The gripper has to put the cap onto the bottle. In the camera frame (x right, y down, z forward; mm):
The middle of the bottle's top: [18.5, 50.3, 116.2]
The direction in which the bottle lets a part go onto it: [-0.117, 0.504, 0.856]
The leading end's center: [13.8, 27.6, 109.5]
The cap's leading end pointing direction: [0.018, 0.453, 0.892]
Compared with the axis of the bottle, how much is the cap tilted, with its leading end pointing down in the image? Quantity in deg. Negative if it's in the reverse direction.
-3.6
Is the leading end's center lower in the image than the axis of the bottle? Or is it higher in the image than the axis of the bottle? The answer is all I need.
higher
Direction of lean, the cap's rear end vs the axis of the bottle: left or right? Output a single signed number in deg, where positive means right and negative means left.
-7.7
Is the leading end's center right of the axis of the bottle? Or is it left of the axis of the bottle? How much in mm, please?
left, 6.7 mm
